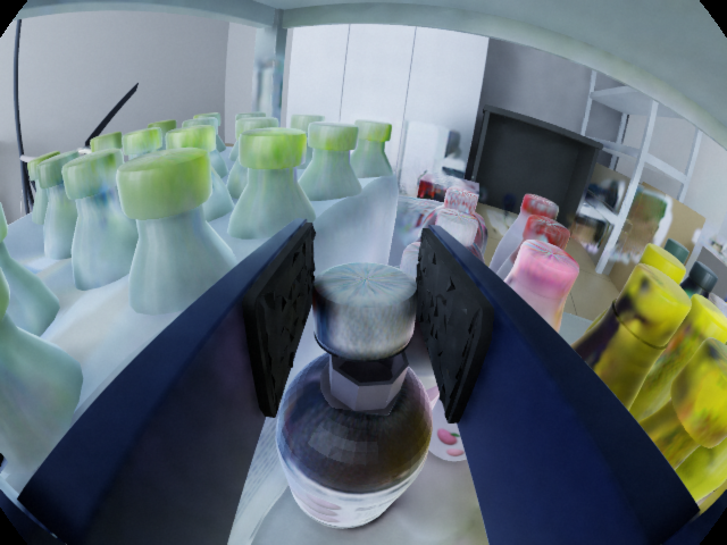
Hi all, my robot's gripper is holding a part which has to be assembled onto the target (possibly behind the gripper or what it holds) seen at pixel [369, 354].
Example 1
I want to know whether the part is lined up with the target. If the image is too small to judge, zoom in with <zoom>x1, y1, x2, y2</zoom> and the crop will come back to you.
<zoom>300, 240, 480, 420</zoom>
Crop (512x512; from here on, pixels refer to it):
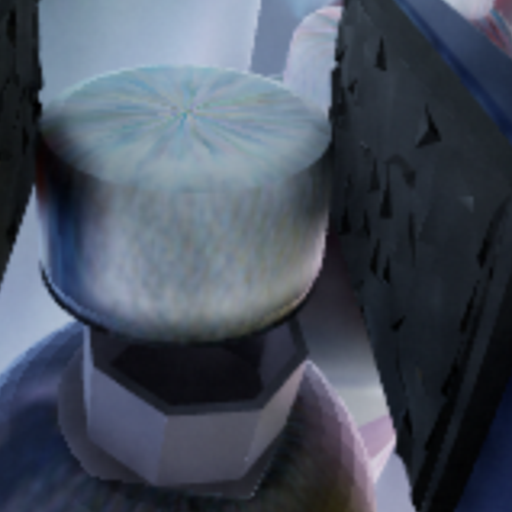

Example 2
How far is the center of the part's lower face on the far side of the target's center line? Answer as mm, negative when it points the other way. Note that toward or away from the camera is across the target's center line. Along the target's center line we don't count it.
4

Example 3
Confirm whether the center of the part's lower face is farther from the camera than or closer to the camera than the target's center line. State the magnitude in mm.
Farther, 4 mm

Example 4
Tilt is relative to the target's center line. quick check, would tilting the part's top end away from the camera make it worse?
yes

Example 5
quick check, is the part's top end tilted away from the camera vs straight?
yes

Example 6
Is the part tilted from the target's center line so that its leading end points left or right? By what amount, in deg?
Right, 6°

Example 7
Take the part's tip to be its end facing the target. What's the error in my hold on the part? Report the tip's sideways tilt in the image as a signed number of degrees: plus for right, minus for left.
6°

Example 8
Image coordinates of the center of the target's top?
(196, 327)

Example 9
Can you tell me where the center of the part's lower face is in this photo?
(180, 257)

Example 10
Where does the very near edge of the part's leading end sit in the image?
(160, 348)

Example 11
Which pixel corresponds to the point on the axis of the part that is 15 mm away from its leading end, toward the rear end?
(183, 140)

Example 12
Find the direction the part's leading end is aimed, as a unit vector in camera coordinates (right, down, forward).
[-0.03, 0.91, 0.40]

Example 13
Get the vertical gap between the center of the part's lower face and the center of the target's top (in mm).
6 mm

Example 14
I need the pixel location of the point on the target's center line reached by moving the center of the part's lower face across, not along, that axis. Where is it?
(203, 289)

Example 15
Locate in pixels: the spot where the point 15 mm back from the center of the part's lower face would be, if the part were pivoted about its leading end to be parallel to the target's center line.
(195, 153)

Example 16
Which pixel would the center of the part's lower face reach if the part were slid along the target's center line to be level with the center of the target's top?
(174, 295)
